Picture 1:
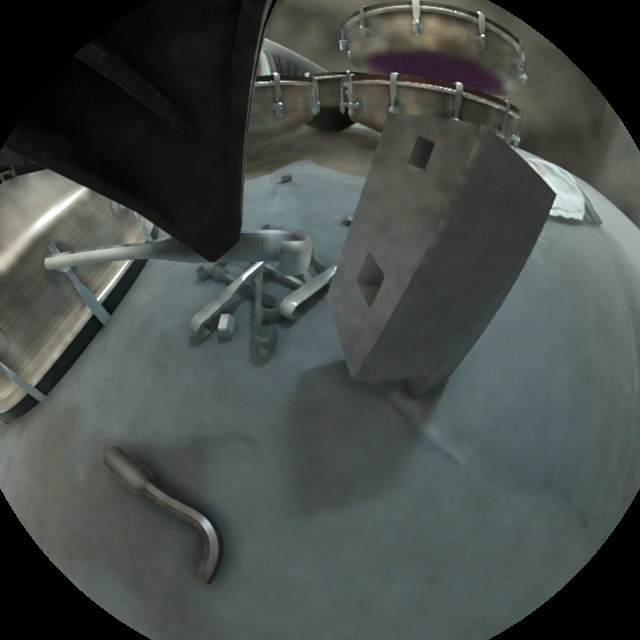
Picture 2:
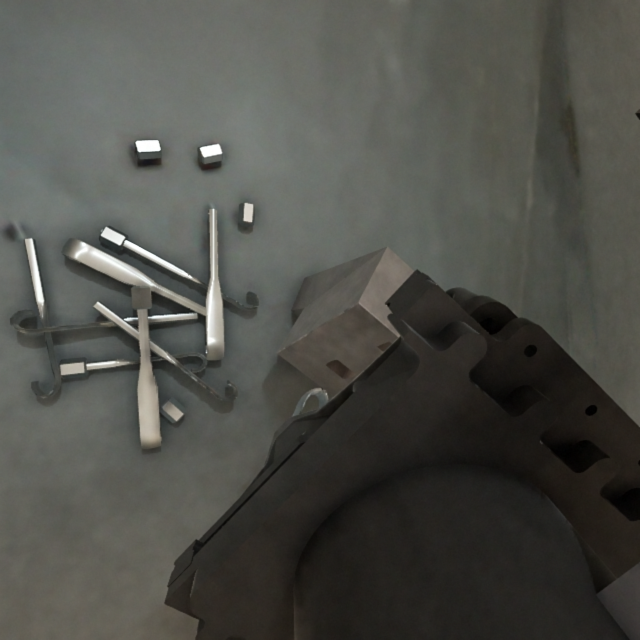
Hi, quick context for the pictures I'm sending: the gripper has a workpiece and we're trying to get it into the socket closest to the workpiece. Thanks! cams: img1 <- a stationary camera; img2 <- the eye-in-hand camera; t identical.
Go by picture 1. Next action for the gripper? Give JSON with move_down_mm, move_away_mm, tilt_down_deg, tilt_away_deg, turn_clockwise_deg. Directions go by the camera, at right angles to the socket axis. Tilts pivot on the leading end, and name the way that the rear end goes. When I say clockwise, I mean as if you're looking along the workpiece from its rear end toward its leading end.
{"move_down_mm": 5.6, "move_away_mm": -3.8, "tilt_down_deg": -4, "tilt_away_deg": 0, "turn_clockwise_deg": 9}
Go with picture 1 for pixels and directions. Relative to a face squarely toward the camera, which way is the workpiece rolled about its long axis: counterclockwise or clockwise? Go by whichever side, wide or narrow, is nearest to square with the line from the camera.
clockwise
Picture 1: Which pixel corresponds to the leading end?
[310, 253]
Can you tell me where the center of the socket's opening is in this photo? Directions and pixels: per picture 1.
[369, 279]
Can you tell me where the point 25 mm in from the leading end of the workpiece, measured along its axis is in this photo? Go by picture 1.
[226, 252]
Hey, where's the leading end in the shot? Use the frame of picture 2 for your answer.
[320, 390]
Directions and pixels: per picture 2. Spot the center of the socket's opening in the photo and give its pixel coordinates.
[340, 369]
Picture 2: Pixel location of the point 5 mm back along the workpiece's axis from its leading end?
[315, 399]
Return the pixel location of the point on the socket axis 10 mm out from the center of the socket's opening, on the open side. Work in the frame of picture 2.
[333, 384]
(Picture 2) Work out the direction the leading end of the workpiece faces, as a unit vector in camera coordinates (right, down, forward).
[0.43, -0.75, 0.50]
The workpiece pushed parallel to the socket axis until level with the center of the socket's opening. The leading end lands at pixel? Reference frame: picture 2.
[334, 361]
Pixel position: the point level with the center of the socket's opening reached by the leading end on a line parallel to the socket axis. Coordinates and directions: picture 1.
[366, 261]
